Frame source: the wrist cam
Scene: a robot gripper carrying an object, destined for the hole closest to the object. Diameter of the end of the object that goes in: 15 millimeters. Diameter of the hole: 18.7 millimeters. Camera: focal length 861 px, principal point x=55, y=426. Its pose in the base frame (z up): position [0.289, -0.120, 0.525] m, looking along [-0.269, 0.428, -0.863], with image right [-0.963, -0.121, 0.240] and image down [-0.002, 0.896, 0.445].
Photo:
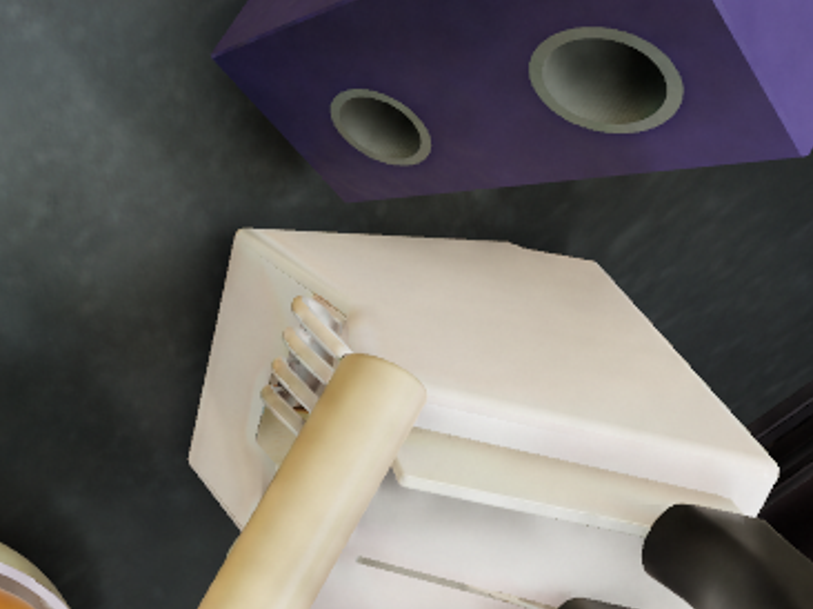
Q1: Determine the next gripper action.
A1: Swing the object's back end 3 degrees left, pivoting on its leading end. Move the object 4 mm right and 6 mm closer to the camera. Then slide it straight in.

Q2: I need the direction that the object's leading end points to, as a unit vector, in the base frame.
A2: [-0.52, -0.79, -0.34]

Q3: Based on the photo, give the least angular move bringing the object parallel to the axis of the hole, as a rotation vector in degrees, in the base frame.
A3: [-1, 2, -3]

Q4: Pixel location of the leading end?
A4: x=386, y=373

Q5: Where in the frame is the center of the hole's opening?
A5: x=602, y=83

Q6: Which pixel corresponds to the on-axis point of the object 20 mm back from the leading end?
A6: x=327, y=480

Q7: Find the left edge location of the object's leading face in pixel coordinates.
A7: x=344, y=353

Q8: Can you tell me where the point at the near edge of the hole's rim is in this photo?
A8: x=627, y=44

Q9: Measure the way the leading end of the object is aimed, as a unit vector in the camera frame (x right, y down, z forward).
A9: [0.51, -0.85, 0.10]

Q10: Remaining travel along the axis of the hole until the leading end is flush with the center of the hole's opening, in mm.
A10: 57 mm

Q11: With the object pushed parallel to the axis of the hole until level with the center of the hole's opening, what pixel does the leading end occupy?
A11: x=565, y=96

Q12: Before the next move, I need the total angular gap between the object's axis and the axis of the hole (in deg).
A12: 3
